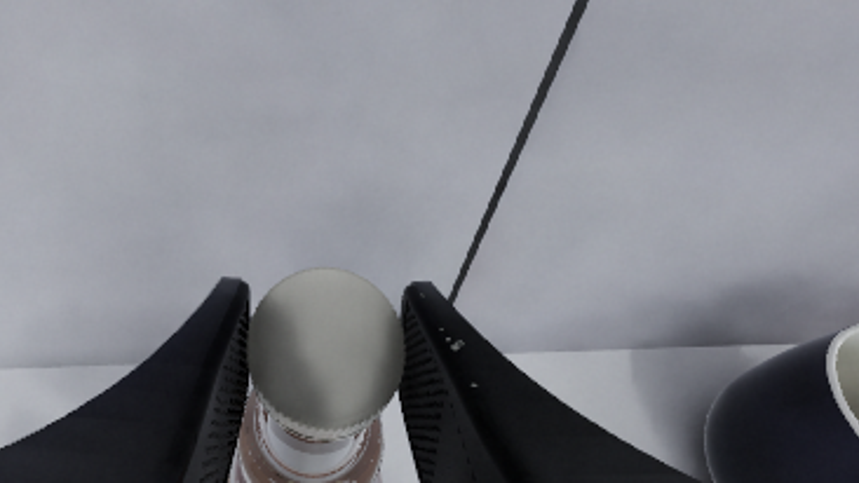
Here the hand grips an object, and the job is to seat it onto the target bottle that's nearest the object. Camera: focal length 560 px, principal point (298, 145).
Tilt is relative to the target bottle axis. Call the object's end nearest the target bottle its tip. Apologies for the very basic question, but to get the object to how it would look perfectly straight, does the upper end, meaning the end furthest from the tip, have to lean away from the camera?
Yes
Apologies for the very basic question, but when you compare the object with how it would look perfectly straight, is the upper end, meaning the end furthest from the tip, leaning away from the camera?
No
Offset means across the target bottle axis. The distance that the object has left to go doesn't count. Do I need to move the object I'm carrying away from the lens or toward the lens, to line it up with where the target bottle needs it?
I need to move it toward the lens.
